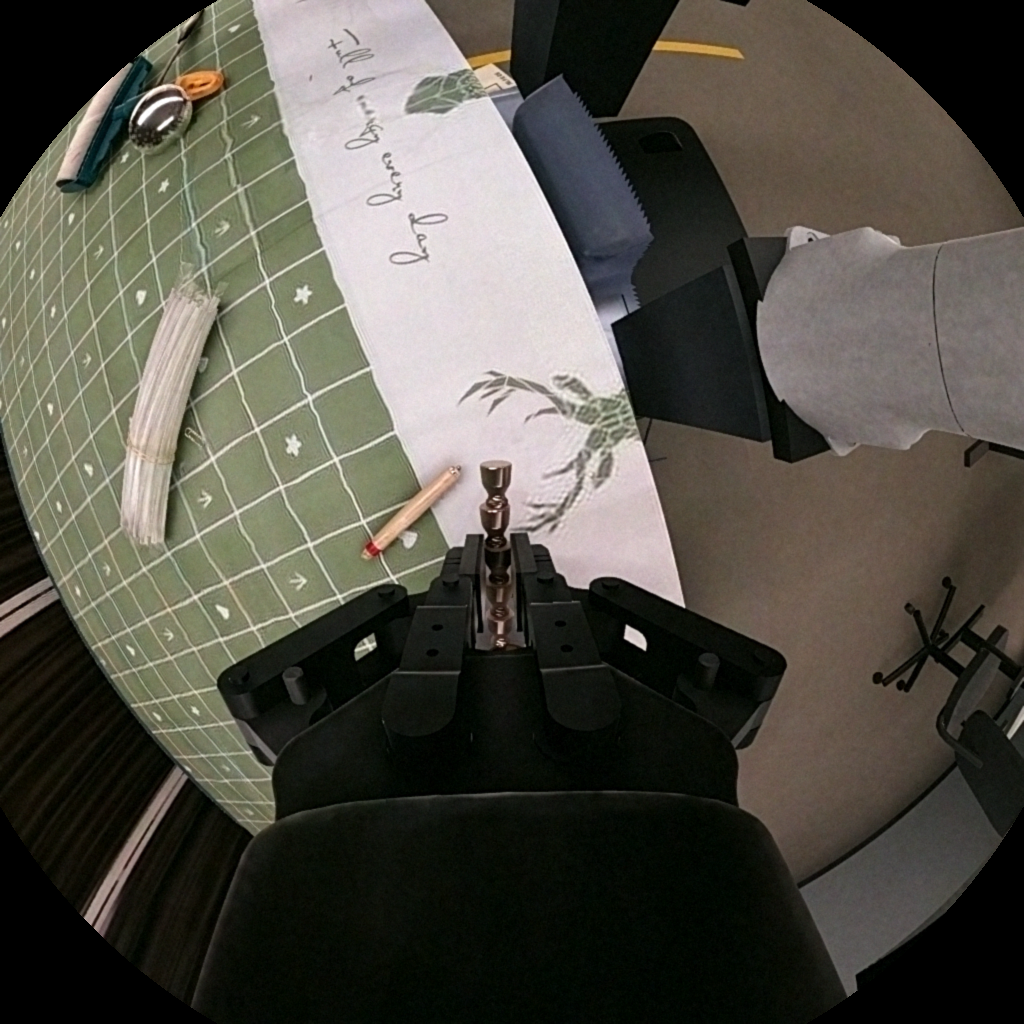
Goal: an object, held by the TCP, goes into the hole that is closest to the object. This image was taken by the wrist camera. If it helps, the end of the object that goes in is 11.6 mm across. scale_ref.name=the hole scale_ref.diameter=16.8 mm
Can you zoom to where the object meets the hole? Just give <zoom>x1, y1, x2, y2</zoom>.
<zoom>410, 560, 560, 710</zoom>
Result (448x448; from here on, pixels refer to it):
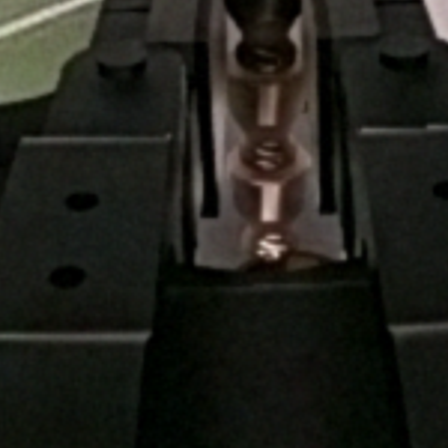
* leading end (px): (271, 246)
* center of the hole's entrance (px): (290, 289)
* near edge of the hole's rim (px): (292, 324)
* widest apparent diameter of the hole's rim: 115 px
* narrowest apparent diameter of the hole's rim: 67 px
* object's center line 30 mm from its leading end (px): (264, 72)
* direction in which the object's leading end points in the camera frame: [0.02, 0.94, 0.34]
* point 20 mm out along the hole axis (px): (285, 175)
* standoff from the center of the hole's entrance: 5.5 mm
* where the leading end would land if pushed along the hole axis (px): (273, 276)

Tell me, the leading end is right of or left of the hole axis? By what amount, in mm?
left, 2.5 mm

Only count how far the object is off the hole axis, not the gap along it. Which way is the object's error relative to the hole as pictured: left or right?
Left

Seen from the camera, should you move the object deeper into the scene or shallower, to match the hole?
Shallower

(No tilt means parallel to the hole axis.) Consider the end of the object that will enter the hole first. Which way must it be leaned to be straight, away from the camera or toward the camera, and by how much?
Toward the camera, 3°

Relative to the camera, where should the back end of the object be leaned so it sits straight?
Away from the camera

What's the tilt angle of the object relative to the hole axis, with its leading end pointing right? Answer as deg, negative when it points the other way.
-1
